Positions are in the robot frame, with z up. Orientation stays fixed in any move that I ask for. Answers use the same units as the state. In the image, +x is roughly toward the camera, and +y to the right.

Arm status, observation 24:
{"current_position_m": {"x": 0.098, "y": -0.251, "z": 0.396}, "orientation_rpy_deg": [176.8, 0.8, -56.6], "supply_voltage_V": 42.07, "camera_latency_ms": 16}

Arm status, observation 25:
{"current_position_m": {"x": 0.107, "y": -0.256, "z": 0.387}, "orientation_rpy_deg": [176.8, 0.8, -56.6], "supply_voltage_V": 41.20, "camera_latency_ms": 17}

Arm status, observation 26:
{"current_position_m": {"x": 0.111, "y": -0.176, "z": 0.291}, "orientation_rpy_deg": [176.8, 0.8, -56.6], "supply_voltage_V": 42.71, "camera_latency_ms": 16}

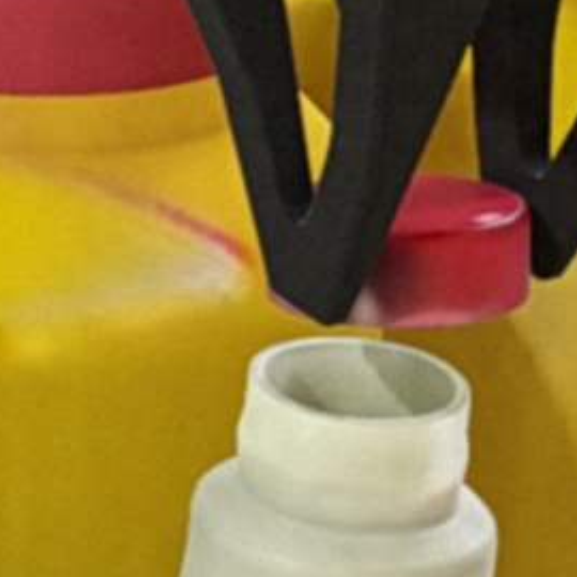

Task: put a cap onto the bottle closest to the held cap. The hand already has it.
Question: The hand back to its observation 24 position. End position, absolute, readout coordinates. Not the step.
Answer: {"x": 0.098, "y": -0.251, "z": 0.396}
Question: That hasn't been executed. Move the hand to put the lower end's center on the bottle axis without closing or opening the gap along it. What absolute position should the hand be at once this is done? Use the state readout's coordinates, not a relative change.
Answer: {"x": 0.105, "y": -0.179, "z": 0.291}
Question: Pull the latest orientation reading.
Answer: [176.8, 0.8, -56.6]
